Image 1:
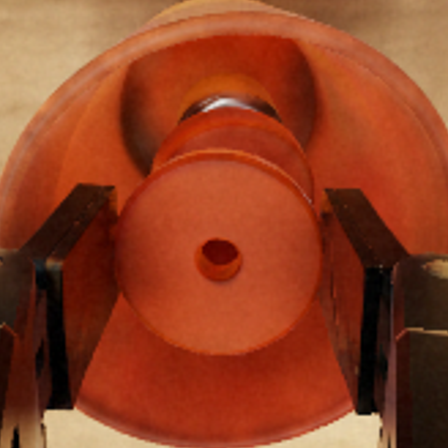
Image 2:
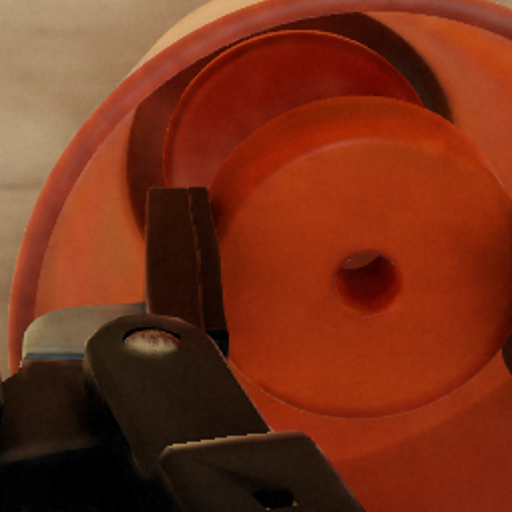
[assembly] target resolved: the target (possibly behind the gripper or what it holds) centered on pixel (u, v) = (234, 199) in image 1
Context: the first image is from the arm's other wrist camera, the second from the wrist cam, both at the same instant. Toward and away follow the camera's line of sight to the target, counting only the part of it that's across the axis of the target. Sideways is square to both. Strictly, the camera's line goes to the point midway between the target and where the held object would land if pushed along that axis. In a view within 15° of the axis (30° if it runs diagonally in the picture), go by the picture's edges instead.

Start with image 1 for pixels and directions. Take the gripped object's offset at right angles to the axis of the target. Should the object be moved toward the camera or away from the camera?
away from the camera

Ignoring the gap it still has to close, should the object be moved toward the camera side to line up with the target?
No

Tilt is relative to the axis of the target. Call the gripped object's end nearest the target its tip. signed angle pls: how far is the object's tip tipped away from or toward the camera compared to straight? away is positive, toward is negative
+7°

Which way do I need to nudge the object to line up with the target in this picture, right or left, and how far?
Right, 3.6 mm

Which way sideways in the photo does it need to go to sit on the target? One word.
right

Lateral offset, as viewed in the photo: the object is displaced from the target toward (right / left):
Left
